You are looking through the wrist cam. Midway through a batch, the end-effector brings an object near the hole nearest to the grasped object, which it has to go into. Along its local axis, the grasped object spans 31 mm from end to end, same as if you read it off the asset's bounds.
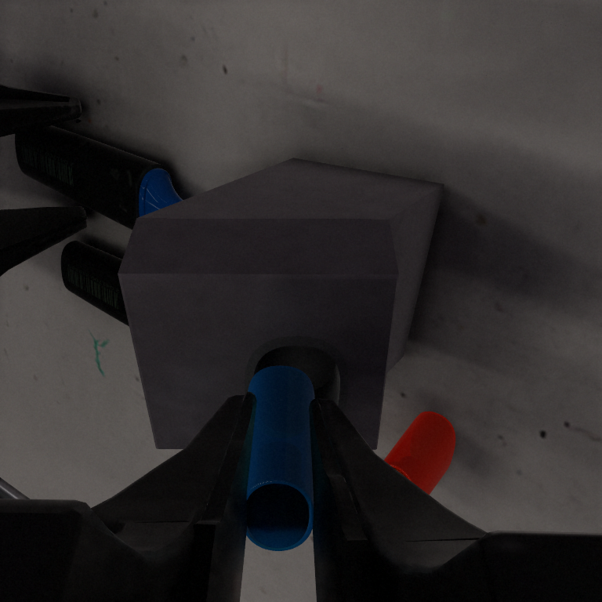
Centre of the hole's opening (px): [296, 392]
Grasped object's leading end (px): [281, 404]
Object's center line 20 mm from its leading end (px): [278, 474]
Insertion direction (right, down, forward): [0.00, -0.65, 0.76]
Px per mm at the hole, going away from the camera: 2.7
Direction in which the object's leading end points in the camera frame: [0.00, -0.64, 0.77]
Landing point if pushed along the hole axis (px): [281, 381]
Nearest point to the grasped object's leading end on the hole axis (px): [296, 415]
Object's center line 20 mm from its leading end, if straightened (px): [279, 474]

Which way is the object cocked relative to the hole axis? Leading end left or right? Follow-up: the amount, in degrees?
0°

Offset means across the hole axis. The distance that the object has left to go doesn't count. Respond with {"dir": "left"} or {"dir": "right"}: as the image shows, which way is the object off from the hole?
{"dir": "left"}

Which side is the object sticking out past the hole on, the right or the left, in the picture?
left

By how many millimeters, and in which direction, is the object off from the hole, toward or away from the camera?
4 mm toward the camera

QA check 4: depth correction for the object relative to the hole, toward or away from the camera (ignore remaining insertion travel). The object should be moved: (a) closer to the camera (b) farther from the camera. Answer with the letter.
b
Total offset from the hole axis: 5 mm
